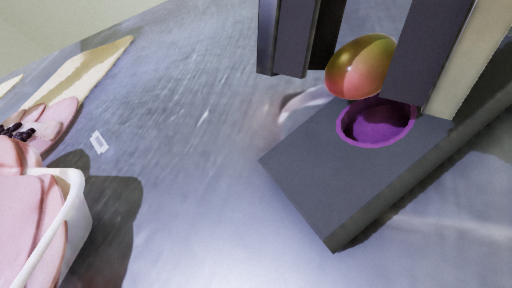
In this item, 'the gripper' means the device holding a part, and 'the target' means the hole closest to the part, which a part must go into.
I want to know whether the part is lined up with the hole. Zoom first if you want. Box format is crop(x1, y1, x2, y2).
crop(310, 30, 460, 180)
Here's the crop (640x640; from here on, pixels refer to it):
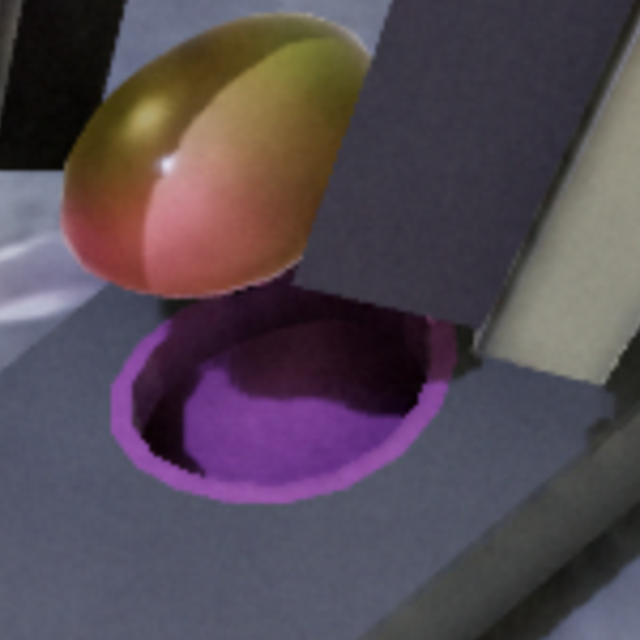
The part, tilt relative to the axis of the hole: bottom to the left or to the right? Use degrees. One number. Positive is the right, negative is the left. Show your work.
Bottom at (222, 189)
10 mm back along its center line: (204, 62)
If it were straight, that would be at (207, 55)
The difference has a component of 3.2 px to the left
At about 19.6 px/mm, that's 3.2 / 19.6 = 0.2 mm
Its top leans asin(0.2 / 10) = 1° that way, so its bottom points to the right
Answer: 1
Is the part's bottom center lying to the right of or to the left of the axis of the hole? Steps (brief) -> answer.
Bottom at (222, 189), hole at (276, 369)
Gap along the axis ≈ 18.0 mm
Pushed straight in, it lands at (243, 367)
Its miss has a component of 32.2 px to the left
Scale that way ≈ 14.53 px/mm
Offset = 32.2 / 14.53 = 2.2 mm
Answer: Left
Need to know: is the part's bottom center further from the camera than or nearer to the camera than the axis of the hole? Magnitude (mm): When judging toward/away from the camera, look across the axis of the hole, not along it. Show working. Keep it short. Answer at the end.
Bottom at (222, 189), hole at (276, 369)
Gap along the axis ≈ 18.0 mm
Pushed straight in, it lands at (243, 367)
Its miss has a component of 6.1 px further from the camera
Scale that way ≈ 9.99 px/mm
Offset = 6.1 / 9.99 = 0.6 mm
Answer: 0.6 mm further
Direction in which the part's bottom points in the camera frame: [0.44, 0.50, 0.74]
